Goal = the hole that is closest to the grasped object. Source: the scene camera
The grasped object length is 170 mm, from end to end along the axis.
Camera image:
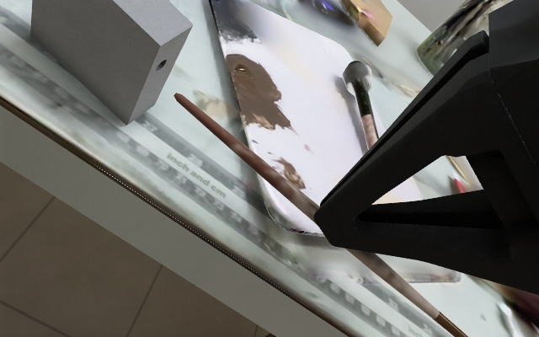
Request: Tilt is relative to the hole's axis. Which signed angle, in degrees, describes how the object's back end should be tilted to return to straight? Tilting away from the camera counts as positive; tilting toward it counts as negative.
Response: +2°

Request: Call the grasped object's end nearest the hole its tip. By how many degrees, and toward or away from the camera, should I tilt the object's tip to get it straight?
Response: 2 degrees, toward the camera.

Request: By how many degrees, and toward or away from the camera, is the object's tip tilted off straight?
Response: 2 degrees, away from the camera.

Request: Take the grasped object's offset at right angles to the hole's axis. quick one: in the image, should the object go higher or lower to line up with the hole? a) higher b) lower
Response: a

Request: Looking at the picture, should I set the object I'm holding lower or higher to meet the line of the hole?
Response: higher

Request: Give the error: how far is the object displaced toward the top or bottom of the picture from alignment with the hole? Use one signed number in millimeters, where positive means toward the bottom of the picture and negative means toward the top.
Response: +4.2 mm

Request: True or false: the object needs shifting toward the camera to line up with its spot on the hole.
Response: False

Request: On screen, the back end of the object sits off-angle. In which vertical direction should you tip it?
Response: Down

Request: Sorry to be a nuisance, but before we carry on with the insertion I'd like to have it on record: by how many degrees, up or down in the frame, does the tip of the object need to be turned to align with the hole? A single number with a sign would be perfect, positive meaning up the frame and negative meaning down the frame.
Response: +3°
